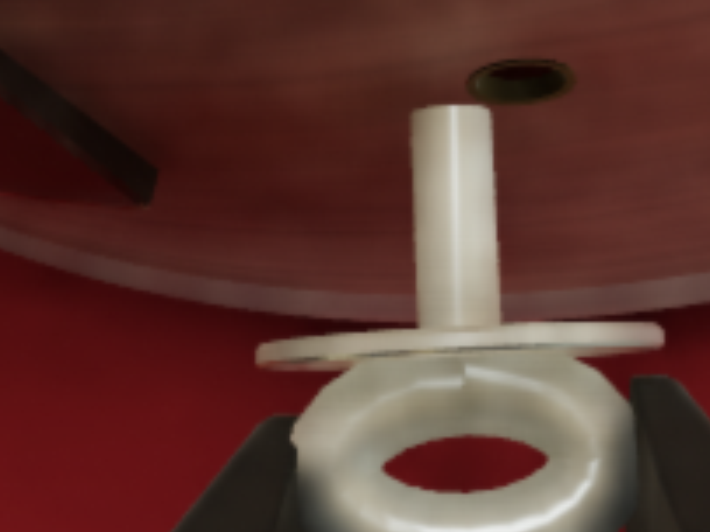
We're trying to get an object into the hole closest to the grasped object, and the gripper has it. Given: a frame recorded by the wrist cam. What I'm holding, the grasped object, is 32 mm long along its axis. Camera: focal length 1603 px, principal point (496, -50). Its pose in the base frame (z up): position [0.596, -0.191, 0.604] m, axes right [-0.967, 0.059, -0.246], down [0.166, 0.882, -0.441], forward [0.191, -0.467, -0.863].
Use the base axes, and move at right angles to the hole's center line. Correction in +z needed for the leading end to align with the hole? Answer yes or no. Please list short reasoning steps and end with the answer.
Move right ≈ 5.1 mm, along [-0.97, 0.00, -0.23]
Move away from the camera ≈ 2.5 mm, along [0.23, 0.00, -0.97]
z: 5.1 × -0.23 + 2.5 × -0.97 = -3.6 mm
Answer: No

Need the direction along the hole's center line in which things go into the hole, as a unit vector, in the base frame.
[0.00, -1.00, 0.00]

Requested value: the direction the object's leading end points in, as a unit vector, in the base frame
[-0.06, -0.98, 0.20]

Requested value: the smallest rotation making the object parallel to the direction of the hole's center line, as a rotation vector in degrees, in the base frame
[11, 0, 3]

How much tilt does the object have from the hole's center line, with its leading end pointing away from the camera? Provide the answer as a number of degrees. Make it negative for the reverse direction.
-12

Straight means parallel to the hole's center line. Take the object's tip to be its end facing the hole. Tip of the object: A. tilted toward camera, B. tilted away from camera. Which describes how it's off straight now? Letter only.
A

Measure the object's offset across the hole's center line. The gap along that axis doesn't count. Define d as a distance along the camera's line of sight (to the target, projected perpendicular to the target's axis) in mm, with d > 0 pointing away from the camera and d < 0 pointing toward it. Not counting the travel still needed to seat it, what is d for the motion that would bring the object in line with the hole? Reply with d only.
2.5

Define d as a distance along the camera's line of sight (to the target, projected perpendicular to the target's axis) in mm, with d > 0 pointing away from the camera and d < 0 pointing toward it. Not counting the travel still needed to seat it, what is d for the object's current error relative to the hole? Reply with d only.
-2.5

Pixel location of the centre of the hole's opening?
(521, 85)

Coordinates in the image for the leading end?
(450, 112)

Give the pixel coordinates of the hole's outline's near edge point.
(521, 67)

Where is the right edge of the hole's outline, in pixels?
(565, 82)

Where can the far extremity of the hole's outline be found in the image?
(521, 102)

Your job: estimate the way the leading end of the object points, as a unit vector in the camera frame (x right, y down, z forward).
[-0.05, -0.96, 0.27]

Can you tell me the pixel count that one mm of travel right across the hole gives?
13.9

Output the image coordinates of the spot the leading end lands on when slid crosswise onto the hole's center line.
(523, 121)

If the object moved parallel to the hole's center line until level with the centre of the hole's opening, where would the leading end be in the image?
(448, 76)

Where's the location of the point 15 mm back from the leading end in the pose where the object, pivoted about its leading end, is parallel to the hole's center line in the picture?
(461, 325)
